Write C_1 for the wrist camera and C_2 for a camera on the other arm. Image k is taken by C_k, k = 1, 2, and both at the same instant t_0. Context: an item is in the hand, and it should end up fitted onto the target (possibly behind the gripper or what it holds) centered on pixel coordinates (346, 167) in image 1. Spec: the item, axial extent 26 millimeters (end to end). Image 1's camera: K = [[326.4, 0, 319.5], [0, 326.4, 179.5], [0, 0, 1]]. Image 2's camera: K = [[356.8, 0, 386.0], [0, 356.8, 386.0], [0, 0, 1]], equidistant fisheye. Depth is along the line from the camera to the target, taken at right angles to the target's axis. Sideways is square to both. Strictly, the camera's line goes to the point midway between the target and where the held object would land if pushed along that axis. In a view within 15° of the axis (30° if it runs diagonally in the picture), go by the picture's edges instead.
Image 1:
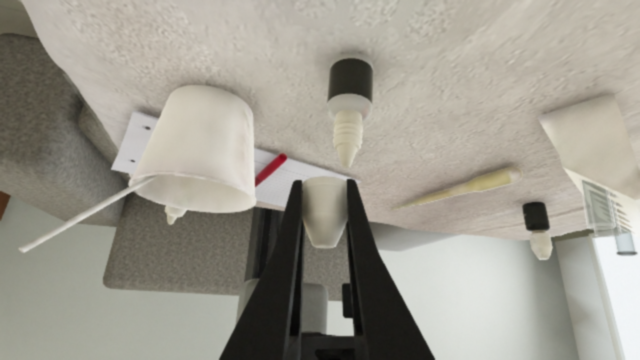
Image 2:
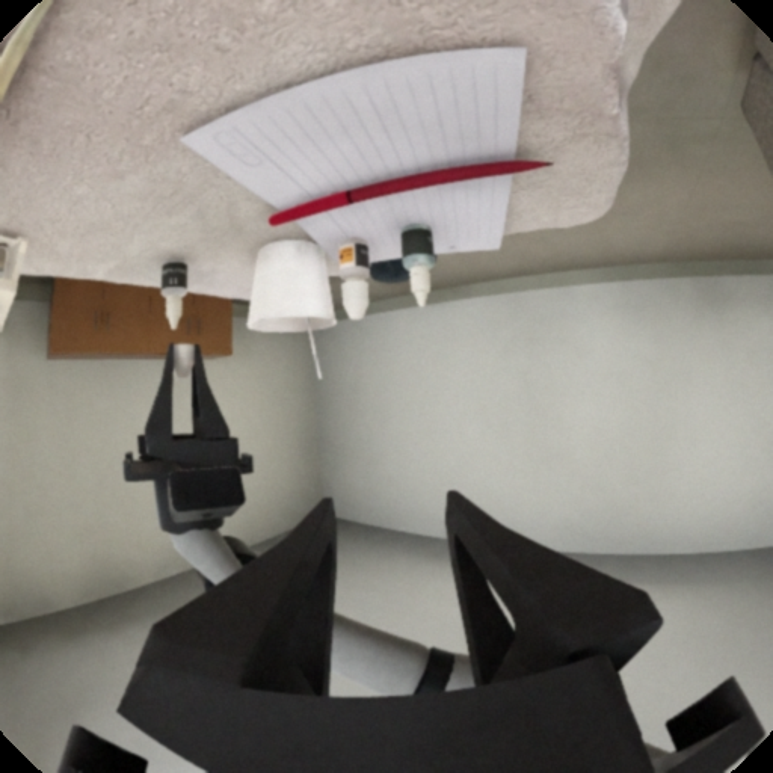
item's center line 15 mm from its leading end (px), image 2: (183, 363)
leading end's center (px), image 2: (183, 345)
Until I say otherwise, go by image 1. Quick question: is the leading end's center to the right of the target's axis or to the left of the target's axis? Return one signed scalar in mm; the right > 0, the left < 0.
-8.7
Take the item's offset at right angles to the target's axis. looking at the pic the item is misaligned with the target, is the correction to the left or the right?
to the right
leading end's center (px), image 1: (325, 184)
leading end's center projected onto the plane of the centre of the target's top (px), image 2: (183, 331)
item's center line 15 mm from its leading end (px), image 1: (324, 219)
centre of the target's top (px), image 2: (173, 329)
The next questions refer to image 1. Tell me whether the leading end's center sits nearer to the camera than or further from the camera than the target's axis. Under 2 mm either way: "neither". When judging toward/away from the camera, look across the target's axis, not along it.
nearer
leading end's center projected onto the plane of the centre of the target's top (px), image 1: (326, 158)
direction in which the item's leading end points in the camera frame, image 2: [-0.05, -1.00, 0.01]
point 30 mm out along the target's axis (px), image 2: (174, 367)
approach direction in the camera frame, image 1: [0.05, -0.93, 0.36]
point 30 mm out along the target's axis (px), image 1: (344, 232)
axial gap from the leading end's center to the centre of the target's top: 11.9 mm
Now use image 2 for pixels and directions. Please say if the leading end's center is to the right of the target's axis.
yes
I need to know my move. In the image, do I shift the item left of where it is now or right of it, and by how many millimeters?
Left of it, 7.8 mm
